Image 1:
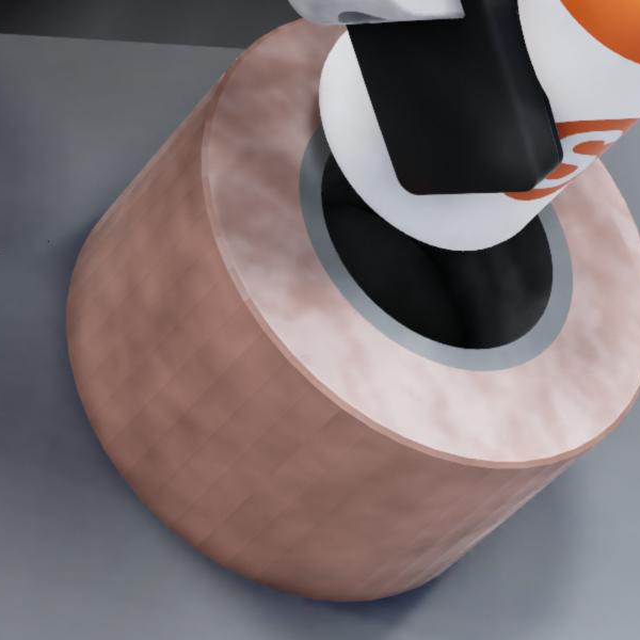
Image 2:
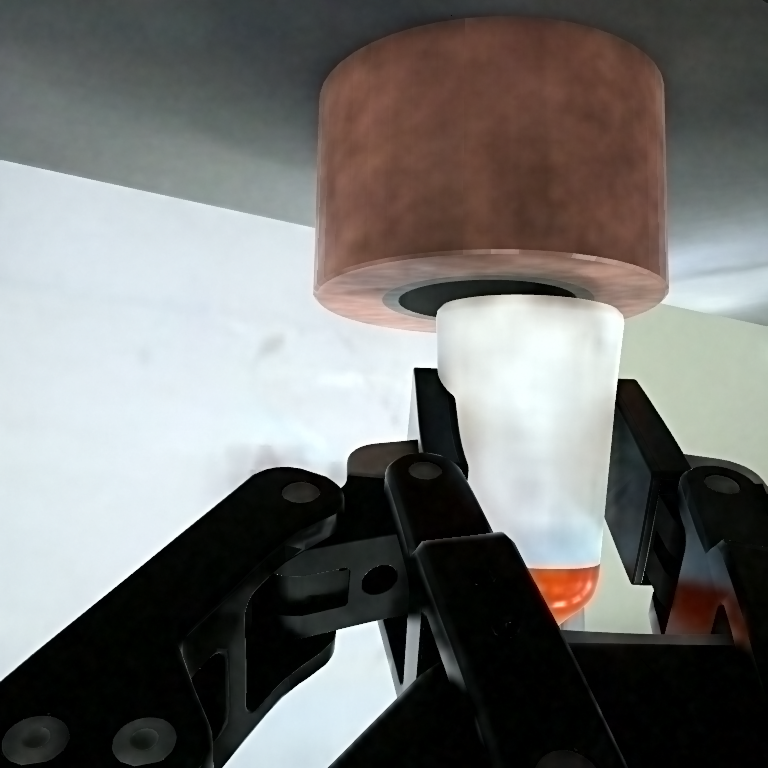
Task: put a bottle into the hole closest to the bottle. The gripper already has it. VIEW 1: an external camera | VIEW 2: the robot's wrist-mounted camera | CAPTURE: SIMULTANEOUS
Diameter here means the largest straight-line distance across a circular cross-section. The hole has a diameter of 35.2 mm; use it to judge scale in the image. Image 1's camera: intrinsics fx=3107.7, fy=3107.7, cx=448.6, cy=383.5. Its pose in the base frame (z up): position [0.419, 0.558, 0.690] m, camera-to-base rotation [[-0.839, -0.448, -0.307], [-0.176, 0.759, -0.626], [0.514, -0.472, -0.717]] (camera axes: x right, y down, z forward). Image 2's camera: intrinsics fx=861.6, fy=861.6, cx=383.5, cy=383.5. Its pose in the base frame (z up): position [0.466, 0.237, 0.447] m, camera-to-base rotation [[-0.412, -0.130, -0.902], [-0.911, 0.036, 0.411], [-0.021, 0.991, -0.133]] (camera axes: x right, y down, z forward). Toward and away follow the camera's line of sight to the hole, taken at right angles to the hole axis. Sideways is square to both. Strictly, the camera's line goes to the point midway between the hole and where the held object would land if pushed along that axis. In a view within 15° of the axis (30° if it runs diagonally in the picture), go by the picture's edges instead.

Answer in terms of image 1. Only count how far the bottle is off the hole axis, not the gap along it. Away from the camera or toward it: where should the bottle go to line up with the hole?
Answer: Toward it

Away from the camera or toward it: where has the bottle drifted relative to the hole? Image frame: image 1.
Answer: Away from it

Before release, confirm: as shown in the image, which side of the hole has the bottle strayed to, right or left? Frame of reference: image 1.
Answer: Left

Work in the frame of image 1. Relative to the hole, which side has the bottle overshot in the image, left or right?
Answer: Left

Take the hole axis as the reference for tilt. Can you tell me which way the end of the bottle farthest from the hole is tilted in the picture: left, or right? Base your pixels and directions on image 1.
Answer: Right

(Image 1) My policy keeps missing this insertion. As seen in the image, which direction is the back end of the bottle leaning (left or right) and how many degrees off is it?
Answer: Right, 4 degrees

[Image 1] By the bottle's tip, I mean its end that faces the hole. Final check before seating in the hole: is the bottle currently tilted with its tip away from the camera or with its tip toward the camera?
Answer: It is tilted with its tip 2° away from the camera.

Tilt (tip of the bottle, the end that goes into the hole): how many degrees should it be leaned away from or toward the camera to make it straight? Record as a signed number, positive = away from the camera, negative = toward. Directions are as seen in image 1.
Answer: -2°

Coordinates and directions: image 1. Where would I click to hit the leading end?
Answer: [425, 138]

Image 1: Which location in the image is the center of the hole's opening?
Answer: [439, 231]

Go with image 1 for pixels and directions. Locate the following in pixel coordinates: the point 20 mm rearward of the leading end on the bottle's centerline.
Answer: [510, 65]

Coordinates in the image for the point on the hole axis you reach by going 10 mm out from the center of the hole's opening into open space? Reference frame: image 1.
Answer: [478, 191]

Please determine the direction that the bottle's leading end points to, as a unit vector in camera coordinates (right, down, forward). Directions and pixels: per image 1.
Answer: [-0.55, 0.40, 0.73]

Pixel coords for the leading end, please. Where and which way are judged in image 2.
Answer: [528, 308]

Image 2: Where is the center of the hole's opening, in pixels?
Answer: [486, 302]

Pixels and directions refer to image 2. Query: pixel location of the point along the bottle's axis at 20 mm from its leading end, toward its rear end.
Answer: [524, 414]

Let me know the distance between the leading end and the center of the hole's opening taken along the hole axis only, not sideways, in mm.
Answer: 3.4

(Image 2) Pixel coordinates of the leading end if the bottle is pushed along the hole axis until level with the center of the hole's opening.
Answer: [528, 290]

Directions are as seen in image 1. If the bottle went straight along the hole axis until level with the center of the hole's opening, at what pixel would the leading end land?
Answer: [412, 151]
